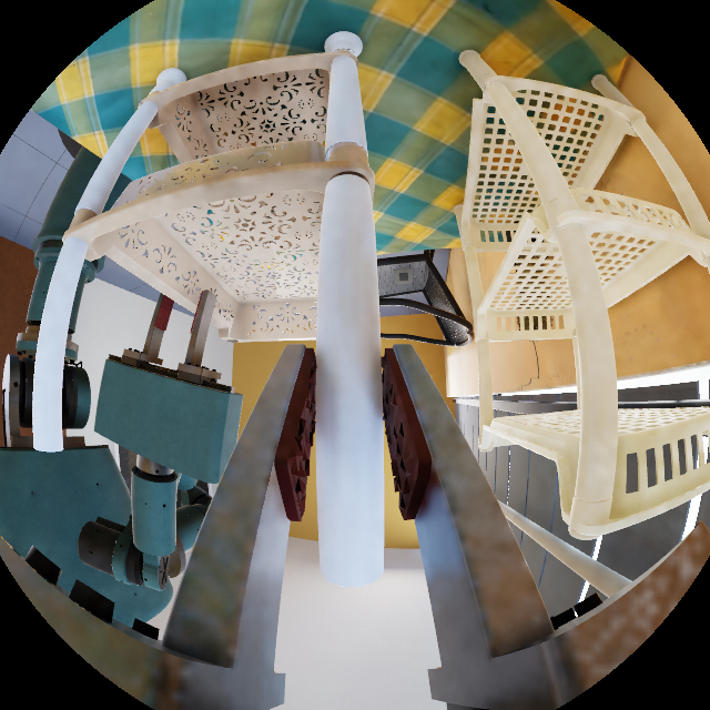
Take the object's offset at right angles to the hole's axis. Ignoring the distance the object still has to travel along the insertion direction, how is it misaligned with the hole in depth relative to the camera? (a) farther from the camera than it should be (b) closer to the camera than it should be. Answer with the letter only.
b
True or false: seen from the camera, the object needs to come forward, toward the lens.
False
